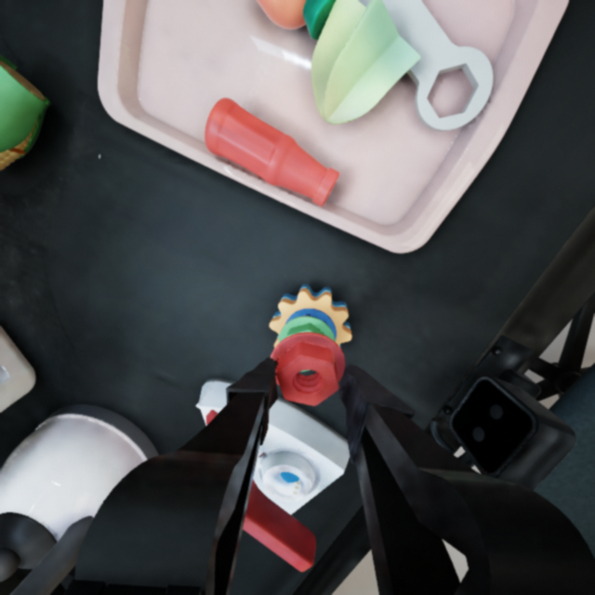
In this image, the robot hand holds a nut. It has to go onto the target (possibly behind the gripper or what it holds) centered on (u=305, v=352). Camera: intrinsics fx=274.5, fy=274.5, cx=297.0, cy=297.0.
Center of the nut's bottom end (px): (307, 363)
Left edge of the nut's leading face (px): (270, 359)
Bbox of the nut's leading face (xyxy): [269, 331, 344, 392]
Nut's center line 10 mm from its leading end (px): (307, 378)
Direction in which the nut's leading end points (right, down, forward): [0.01, -0.40, 0.92]
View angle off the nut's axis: 37°
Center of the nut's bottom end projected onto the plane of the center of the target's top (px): (311, 339)
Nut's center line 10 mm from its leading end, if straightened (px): (305, 375)
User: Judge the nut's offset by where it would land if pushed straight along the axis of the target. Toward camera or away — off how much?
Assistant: 8.3 mm toward the camera.
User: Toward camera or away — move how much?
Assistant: 8.3 mm away from the camera.
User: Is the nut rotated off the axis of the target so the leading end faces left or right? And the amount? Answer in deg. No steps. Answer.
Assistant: Left, 8°
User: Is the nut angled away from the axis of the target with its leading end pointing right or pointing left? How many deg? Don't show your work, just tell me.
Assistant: Left, 8°
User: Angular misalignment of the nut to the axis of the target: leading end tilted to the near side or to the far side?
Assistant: Near side
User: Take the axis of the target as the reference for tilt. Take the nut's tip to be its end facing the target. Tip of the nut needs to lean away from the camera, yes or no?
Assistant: Yes
